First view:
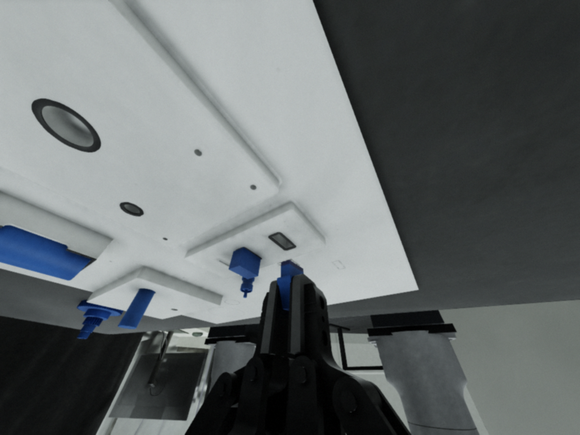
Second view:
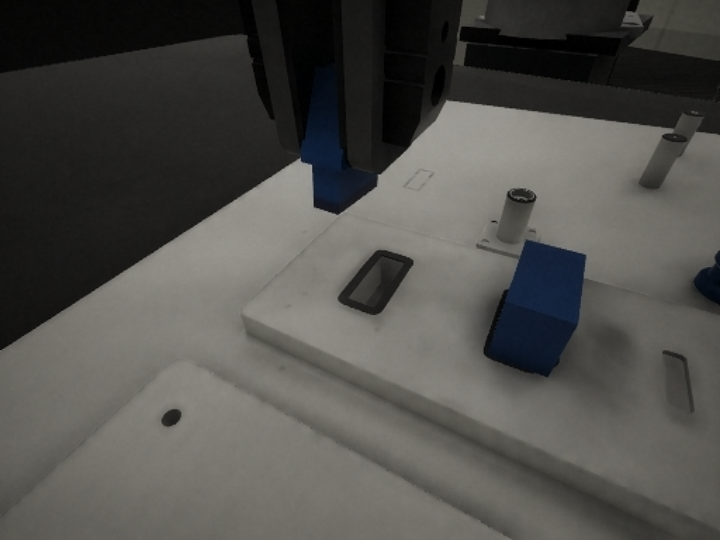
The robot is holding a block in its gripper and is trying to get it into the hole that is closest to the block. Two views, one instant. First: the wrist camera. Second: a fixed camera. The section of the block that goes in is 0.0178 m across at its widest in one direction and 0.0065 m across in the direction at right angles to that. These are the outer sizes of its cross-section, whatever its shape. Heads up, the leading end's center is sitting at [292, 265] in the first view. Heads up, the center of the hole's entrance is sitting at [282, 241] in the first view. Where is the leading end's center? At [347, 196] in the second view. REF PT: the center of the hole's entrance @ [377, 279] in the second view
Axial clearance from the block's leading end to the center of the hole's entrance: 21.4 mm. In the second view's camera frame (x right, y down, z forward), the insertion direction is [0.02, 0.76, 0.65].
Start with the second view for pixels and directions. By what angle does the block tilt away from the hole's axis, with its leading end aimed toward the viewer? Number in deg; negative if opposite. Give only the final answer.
+4
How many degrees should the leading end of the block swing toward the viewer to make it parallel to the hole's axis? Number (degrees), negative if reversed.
-4
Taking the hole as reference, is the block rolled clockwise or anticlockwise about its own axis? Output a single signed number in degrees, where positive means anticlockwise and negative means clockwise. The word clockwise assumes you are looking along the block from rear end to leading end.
-1
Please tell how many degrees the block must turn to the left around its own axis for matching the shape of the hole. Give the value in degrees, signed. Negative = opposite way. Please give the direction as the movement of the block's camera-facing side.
-1
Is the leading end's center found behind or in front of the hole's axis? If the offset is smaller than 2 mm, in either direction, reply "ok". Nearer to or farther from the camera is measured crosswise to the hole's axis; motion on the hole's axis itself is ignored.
behind
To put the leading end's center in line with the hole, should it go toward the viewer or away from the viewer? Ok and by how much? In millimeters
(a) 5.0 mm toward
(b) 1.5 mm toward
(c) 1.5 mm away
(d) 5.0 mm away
a
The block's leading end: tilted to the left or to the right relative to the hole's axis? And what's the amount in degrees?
3° left
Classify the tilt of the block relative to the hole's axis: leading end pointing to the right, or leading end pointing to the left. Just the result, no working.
left
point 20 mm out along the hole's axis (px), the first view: [281, 266]
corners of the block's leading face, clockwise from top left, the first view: [280, 262], [289, 259], [303, 268], [295, 270]
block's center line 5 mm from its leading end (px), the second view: [347, 175]
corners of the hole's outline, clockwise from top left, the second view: [381, 254], [406, 262], [373, 308], [346, 297]
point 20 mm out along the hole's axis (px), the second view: [378, 212]
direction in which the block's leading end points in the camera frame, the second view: [-0.04, 0.80, 0.60]
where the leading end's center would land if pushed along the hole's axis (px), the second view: [351, 266]
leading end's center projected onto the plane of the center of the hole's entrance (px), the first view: [292, 239]
